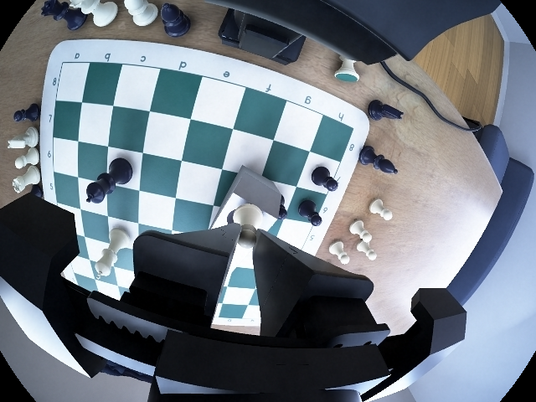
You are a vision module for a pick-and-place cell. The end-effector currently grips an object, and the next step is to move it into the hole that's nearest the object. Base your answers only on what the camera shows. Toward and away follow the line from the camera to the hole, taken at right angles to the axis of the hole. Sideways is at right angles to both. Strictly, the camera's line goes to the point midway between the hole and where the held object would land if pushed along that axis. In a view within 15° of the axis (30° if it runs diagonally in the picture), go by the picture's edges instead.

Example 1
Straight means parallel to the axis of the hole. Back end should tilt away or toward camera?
away

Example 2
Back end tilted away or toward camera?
toward

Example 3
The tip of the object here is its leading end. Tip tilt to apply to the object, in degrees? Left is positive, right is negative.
-9°

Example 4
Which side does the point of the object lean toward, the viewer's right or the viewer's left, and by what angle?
The viewer's left, 9°

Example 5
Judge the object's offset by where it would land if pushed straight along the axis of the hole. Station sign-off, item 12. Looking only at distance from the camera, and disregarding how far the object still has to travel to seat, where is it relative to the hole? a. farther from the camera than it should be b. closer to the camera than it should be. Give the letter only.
b

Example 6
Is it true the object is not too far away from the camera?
Yes

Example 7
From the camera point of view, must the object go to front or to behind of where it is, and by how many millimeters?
To behind, 10 mm

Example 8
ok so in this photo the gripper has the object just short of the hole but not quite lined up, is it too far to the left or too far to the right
too far to the right

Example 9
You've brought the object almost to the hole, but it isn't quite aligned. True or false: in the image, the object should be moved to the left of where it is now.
True

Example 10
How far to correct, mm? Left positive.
3 mm
